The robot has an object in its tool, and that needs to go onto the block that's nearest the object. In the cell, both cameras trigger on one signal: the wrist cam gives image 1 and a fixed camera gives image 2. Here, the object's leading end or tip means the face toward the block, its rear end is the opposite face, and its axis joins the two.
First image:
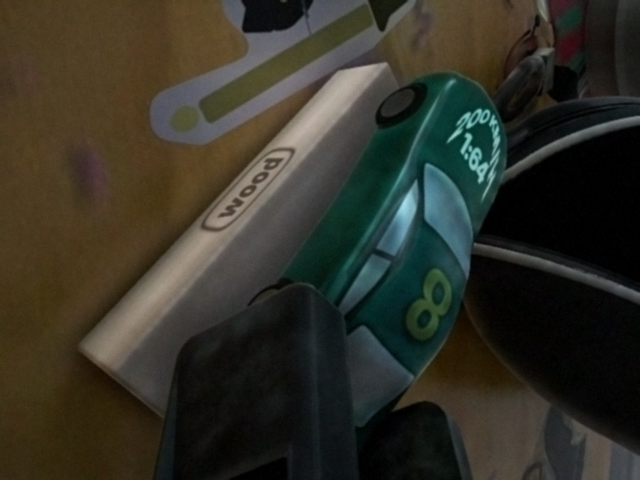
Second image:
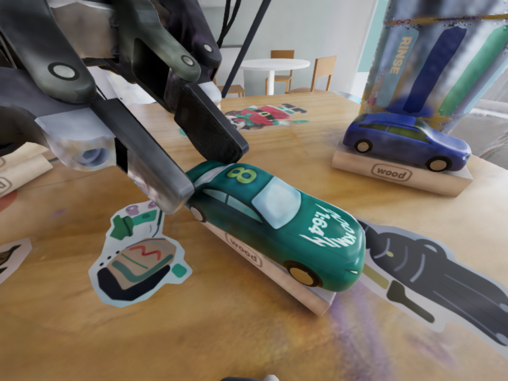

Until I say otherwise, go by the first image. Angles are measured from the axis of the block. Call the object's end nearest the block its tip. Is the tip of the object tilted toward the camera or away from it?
away
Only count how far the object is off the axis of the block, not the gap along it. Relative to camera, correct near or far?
Near
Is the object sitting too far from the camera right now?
Yes
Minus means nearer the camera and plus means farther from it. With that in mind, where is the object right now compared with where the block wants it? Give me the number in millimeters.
+5.5 mm
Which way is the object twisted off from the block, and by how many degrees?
Counterclockwise, 6°
